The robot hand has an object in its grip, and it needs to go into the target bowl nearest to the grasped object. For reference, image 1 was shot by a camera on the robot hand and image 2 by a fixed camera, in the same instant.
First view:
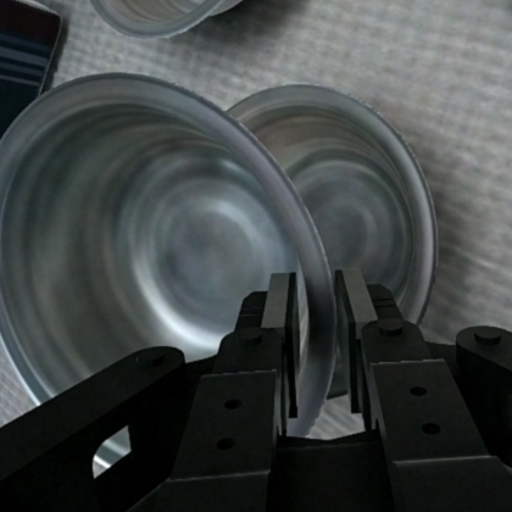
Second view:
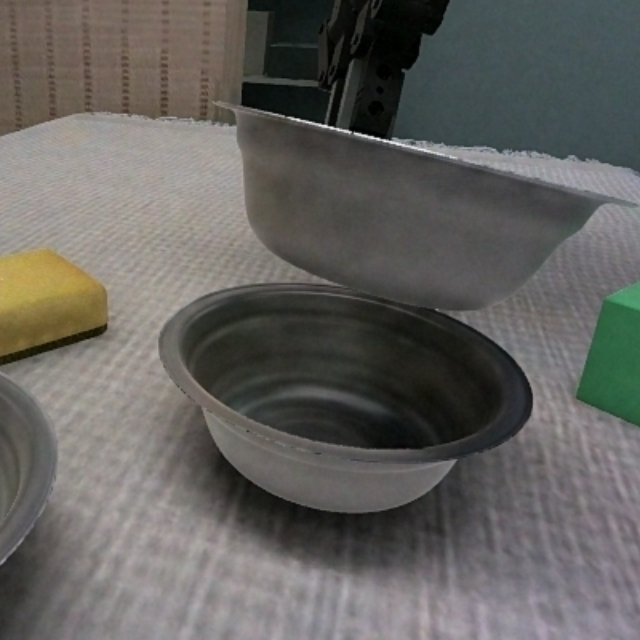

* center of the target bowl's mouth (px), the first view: (286, 241)
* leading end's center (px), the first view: (215, 255)
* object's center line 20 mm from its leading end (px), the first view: (183, 271)
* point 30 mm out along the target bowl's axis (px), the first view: (241, 245)
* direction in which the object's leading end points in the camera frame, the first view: [0.37, -0.20, 0.91]
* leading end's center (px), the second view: (366, 276)
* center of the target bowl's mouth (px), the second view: (335, 351)
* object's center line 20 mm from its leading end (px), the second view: (383, 221)
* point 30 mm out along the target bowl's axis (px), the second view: (345, 278)
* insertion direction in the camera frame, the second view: [-0.03, 0.94, 0.35]
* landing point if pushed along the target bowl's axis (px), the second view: (352, 363)
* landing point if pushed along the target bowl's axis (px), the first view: (268, 250)
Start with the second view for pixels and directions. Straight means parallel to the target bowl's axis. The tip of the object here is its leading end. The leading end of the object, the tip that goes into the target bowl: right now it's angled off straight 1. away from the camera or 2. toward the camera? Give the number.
2
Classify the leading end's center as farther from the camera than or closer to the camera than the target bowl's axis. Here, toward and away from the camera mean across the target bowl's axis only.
closer
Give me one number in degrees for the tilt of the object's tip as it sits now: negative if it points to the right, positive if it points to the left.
+8.8°
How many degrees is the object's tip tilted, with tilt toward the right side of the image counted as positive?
-8.8°
